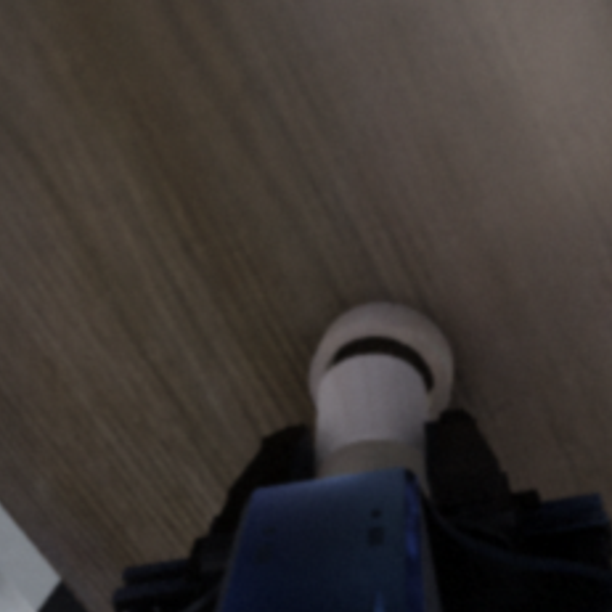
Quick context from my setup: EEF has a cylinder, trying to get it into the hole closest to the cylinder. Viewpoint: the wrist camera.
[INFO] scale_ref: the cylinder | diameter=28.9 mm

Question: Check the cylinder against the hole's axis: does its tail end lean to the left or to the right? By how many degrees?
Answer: right, 13 deg
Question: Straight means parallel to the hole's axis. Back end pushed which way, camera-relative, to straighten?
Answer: Toward the camera.
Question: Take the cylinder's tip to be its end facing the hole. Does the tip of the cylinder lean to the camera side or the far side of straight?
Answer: It leans to the camera side, by 11°.
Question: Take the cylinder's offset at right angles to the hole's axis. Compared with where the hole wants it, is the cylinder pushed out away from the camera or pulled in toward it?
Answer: Pulled in
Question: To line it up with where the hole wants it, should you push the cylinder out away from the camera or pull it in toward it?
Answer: Push out
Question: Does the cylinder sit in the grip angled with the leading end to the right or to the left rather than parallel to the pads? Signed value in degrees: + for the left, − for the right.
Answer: 0
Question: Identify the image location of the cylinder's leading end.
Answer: (372, 394)
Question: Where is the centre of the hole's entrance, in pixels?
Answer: (378, 387)
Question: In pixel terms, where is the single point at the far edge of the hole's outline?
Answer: (364, 432)
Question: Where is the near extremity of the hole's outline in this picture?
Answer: (394, 339)
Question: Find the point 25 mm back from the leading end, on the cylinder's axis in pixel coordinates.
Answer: (374, 463)
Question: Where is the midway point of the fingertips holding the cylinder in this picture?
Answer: (374, 453)
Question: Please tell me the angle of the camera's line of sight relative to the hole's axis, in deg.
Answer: 30 deg
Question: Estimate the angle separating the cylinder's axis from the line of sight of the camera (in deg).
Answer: 43 deg
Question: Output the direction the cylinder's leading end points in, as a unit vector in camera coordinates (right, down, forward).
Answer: [-0.13, -0.63, 0.77]
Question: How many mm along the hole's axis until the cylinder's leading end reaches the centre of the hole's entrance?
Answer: 13.4 mm
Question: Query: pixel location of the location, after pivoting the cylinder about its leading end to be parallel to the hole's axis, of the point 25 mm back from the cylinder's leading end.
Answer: (356, 443)
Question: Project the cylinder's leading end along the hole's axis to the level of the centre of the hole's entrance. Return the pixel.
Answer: (379, 371)
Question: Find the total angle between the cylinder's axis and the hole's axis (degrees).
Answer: 17 deg
